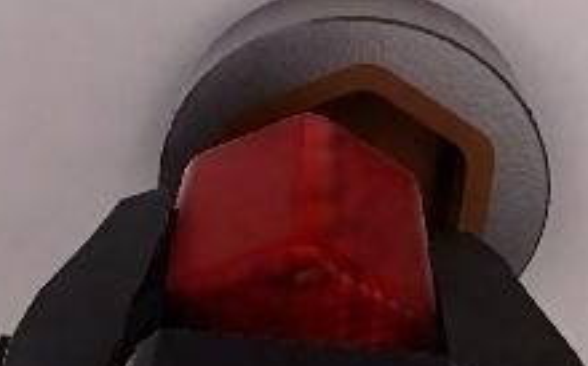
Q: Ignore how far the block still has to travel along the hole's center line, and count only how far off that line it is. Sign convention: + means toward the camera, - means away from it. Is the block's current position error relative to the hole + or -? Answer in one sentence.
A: The error is +.

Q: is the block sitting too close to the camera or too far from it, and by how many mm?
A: too close to the camera, 3.1 mm

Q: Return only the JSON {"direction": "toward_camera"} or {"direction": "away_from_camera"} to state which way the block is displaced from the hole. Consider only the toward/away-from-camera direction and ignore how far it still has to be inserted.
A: {"direction": "toward_camera"}

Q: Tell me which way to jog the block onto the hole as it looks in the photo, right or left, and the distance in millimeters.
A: Right, 9.2 millimeters
